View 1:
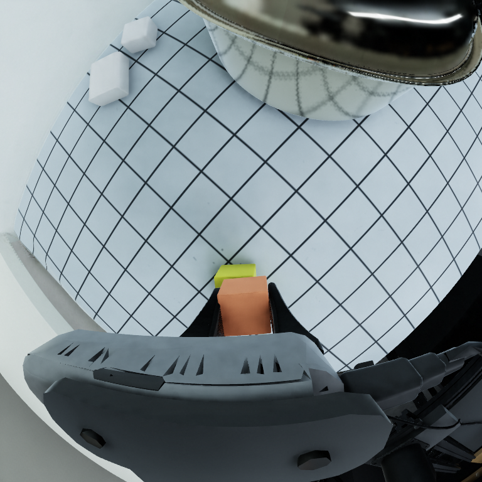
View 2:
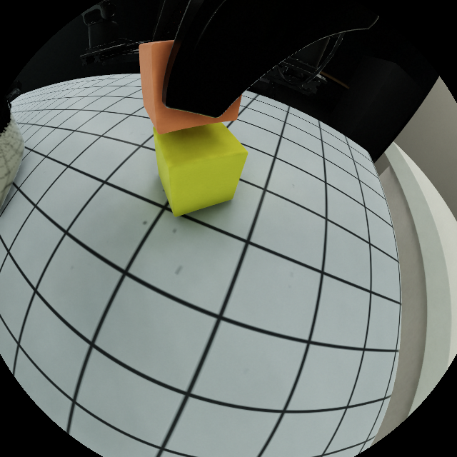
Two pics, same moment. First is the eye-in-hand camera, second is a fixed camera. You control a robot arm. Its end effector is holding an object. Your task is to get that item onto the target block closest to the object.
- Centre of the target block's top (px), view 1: (235, 295)
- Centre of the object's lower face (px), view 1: (246, 296)

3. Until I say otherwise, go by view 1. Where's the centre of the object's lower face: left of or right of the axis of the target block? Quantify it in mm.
9.8 mm right

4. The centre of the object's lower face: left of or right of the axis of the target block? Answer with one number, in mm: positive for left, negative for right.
-9.8

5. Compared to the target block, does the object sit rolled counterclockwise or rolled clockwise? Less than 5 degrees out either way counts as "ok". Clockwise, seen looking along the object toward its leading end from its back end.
ok

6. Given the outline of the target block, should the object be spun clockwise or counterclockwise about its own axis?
Clockwise
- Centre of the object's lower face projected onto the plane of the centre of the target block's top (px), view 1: (247, 292)
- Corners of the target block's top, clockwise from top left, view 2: (152, 125), (217, 115), (250, 152), (168, 168)

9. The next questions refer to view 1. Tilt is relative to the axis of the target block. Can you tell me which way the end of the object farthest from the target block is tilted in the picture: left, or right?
Right
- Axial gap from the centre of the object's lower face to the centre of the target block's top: 7.8 mm
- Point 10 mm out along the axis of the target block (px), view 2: (199, 116)
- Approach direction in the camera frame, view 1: [0.11, -0.21, 0.97]
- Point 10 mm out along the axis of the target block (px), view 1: (233, 300)
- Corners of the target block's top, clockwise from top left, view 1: (213, 276), (253, 275), (256, 312), (217, 312)

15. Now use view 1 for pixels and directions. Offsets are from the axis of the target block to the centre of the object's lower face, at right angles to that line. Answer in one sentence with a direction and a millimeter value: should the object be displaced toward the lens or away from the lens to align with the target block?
It should be displaced 5.3 mm away from the lens.

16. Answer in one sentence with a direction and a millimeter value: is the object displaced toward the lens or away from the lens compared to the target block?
It is displaced 5.3 mm toward the lens.

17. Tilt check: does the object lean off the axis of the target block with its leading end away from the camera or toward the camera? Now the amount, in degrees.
2 degrees away
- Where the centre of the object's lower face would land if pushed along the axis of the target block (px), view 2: (185, 125)
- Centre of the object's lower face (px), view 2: (186, 111)
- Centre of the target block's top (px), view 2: (197, 135)

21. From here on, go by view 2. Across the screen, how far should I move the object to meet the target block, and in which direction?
5.8 mm to the right

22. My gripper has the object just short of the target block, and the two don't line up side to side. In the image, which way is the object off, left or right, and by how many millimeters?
Left, 5.8 mm
